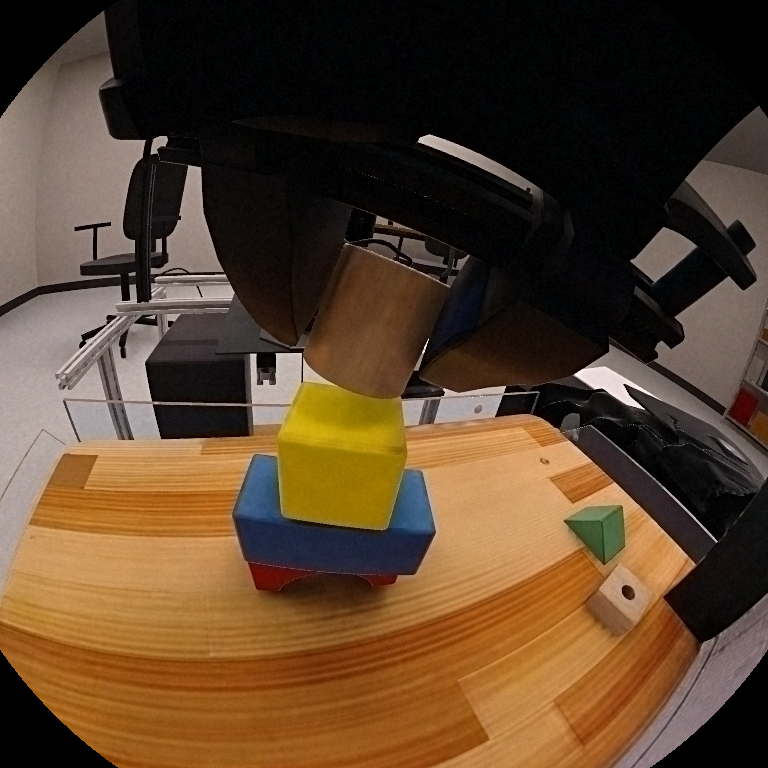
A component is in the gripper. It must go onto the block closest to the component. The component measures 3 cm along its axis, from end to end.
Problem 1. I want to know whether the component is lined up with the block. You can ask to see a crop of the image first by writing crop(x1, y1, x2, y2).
crop(200, 210, 530, 540)
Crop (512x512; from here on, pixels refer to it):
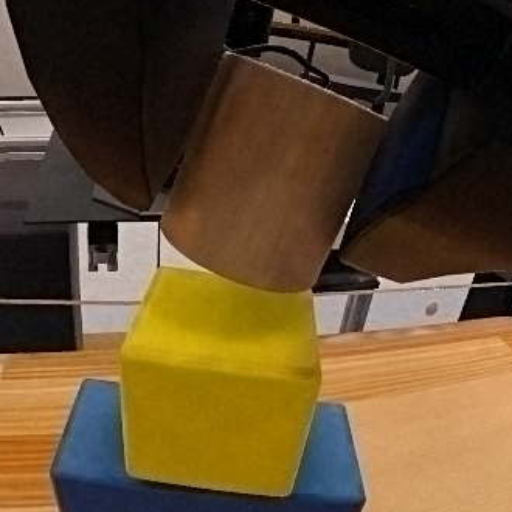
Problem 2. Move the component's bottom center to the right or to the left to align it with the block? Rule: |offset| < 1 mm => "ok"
ok
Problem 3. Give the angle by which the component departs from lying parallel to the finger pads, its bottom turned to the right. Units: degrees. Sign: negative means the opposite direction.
-0.1
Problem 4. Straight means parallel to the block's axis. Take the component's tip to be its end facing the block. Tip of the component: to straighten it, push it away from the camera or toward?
Away
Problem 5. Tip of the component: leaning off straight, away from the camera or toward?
Toward
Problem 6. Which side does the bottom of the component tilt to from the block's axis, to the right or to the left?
left
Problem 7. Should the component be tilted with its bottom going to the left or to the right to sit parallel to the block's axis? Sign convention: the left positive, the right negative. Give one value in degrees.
-13.9
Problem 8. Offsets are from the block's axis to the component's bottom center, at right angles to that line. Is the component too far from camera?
Yes
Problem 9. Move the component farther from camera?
No
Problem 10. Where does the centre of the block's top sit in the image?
(228, 312)
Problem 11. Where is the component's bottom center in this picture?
(238, 250)
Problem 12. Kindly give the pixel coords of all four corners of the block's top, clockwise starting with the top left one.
(157, 261), (313, 282), (324, 378), (116, 350)
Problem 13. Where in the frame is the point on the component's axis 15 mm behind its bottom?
(272, 169)
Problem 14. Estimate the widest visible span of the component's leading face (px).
166 px
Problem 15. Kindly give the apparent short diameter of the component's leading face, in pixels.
56 px
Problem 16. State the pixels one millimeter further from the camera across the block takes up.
3.3
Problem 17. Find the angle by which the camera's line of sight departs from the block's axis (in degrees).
57.4 deg
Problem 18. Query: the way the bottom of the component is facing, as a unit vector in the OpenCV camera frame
[-0.39, 0.86, 0.33]
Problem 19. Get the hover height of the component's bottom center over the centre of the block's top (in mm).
8 mm
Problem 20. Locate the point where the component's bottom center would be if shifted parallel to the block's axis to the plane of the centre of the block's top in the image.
(233, 291)
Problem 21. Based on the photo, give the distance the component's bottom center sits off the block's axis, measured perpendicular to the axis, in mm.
7 mm
